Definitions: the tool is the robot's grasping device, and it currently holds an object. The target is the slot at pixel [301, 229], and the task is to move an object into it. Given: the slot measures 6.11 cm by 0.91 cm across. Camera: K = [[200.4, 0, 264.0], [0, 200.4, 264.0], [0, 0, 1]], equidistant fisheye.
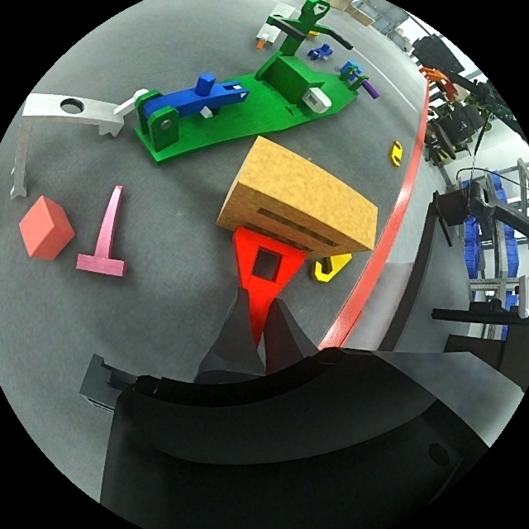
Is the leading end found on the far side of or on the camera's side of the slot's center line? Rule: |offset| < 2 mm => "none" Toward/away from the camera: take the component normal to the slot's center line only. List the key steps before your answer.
Leading end at x=272, y=240, slot at x=301, y=229
Gap along the axis ≈ 3.4 mm
Pushed straight in, it lands at x=273, y=236
Its miss has a component of 14.5 px away from the camera
Scale that way ≈ 0.47 px/mm
Offset = 14.5 / 0.47 = 30.9 mm
Answer: Far side
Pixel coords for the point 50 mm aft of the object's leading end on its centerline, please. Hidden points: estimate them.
x=254, y=303
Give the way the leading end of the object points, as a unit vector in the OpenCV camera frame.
[0.27, -0.95, 0.16]
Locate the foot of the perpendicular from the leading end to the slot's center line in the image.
x=300, y=234
